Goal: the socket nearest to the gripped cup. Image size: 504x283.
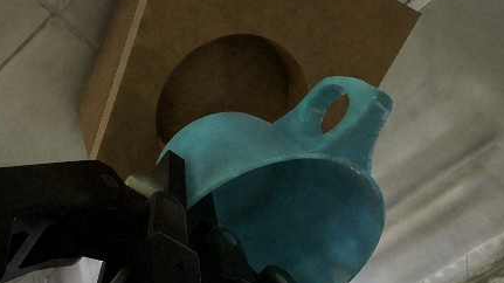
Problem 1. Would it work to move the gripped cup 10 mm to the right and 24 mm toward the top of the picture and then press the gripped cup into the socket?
No. Tilt the gripped cup's back end 3° to the left and 8° toward the top of the picture, pivoting on its leading end. Then make that move, and slide it straight in.
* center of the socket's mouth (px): (234, 117)
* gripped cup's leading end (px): (218, 169)
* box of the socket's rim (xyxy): [155, 34, 309, 187]
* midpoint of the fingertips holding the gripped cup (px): (172, 180)
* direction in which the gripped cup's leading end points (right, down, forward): [-0.25, -0.59, 0.77]
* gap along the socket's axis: 9 mm
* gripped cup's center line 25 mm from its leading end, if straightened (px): (232, 194)
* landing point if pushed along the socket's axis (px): (214, 161)
